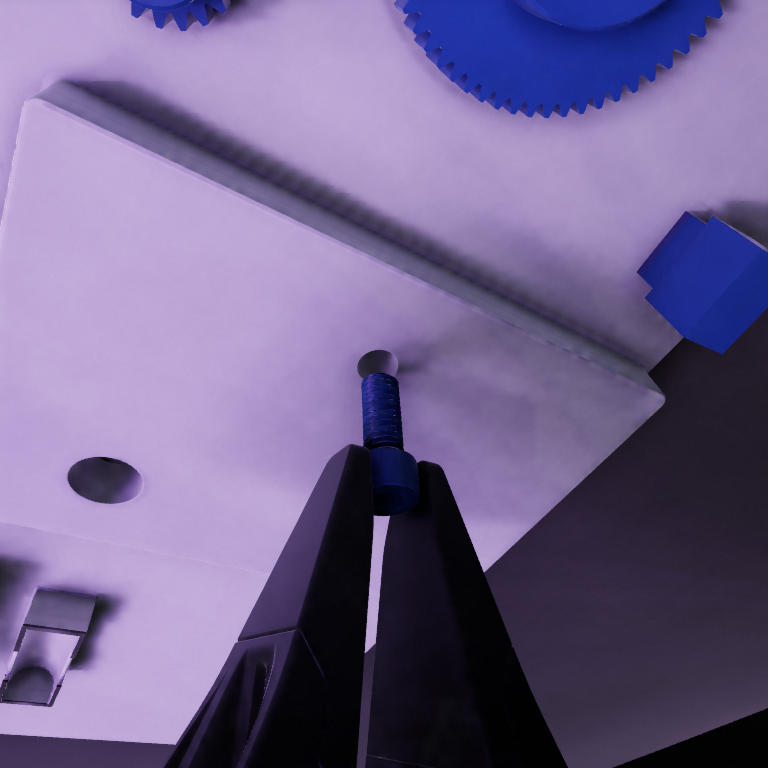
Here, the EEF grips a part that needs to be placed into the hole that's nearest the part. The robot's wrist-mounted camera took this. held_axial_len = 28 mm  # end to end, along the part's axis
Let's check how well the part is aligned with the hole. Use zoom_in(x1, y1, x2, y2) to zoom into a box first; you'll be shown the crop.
zoom_in(280, 310, 500, 530)
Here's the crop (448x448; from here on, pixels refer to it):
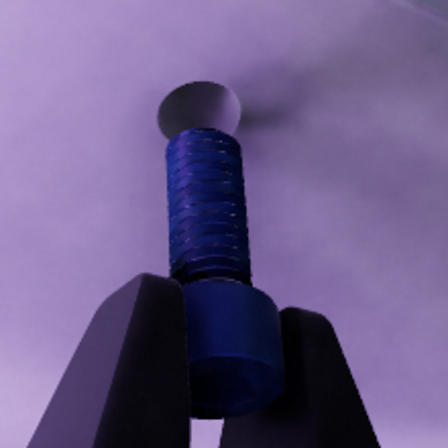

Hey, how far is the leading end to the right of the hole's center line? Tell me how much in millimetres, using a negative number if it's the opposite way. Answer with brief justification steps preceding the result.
Leading end at x=203, y=149, hole at x=199, y=115
Gap along the axis ≈ 5.3 mm
Pushed straight in, it lands at x=197, y=119
Its miss has a component of 2.8 px to the left
Scale that way ≈ 9.05 px/mm
Offset = 2.8 / 9.05 = 0.3 mm
Answer: -0.3

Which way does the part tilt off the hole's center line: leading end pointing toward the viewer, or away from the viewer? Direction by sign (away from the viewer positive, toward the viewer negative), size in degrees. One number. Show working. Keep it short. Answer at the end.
Leading end at x=203, y=149
20 mm back along its center line: x=213, y=310
If it were straight, that would be at x=229, y=282
The difference has a component of 28.7 px away from the viewer
At about 7.32 px/mm, that's 28.7 / 7.32 = 3.9 mm
Its back end leans asin(3.9 / 20) = 11° that way, so its leading end points toward the viewer
Answer: -11

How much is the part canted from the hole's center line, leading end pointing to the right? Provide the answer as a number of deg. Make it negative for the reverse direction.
6

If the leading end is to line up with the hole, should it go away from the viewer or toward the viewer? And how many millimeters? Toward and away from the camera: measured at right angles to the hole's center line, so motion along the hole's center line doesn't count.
0.5 mm toward

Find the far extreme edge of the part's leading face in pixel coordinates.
x=208, y=172

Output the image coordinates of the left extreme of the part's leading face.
x=164, y=153

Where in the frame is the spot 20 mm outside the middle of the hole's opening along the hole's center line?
x=224, y=239

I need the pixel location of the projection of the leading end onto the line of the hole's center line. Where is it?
x=205, y=145
